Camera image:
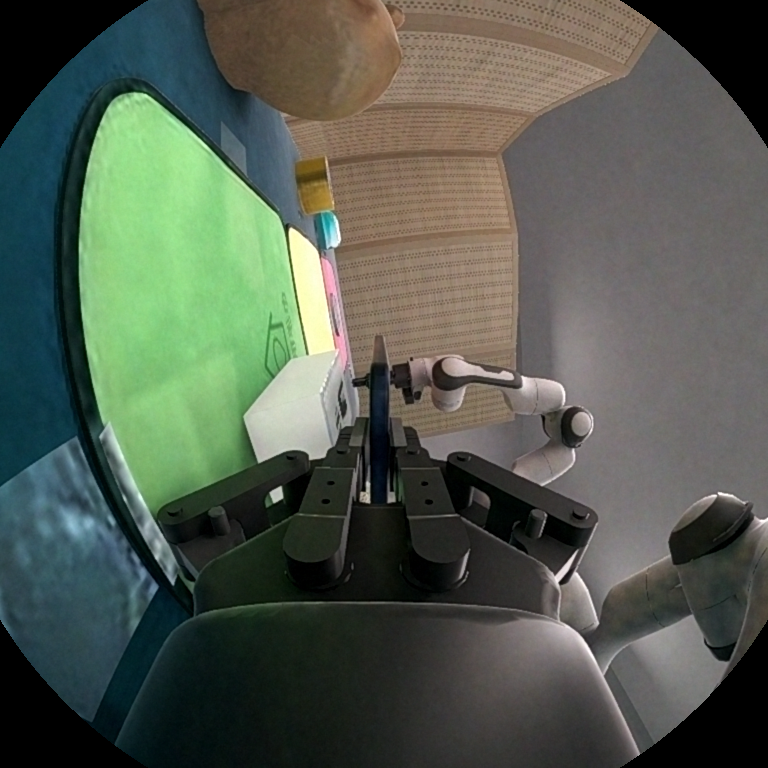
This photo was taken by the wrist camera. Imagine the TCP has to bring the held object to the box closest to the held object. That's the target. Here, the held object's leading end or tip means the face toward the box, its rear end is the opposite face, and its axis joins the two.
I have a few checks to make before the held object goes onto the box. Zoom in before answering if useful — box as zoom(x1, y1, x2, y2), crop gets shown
zoom(220, 300, 490, 570)
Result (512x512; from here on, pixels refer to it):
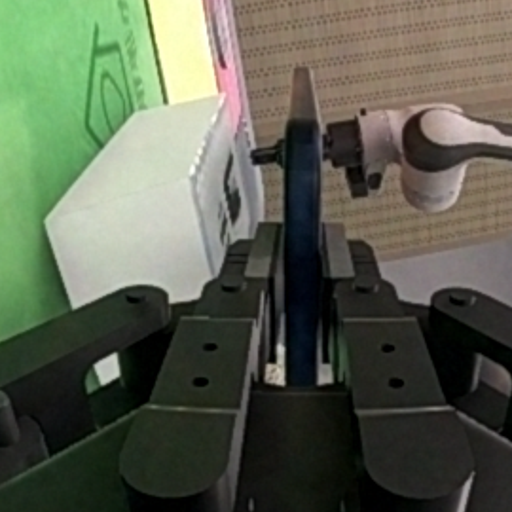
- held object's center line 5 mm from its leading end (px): [302, 193]
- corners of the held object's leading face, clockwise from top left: [293, 64], [292, 219], [284, 431], [282, 130]
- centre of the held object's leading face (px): [289, 193]
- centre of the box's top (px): [229, 203]
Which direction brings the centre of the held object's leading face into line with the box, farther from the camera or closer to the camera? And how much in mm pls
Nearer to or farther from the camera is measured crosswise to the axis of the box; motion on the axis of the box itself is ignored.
Can't tell exactly from this view: somewhere between 12 mm closer and 12 mm farther. I'd look again from closer, or from another side.
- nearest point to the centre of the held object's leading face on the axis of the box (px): [289, 194]
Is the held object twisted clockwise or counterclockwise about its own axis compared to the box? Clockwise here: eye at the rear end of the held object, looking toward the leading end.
clockwise
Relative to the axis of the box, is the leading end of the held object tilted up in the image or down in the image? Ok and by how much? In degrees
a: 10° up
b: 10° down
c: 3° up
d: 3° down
a
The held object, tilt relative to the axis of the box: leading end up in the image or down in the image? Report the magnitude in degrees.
10° up
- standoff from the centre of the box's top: 22 mm
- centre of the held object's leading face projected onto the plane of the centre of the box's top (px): [231, 203]
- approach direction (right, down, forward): [-0.99, 0.16, -0.03]
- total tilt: 10°
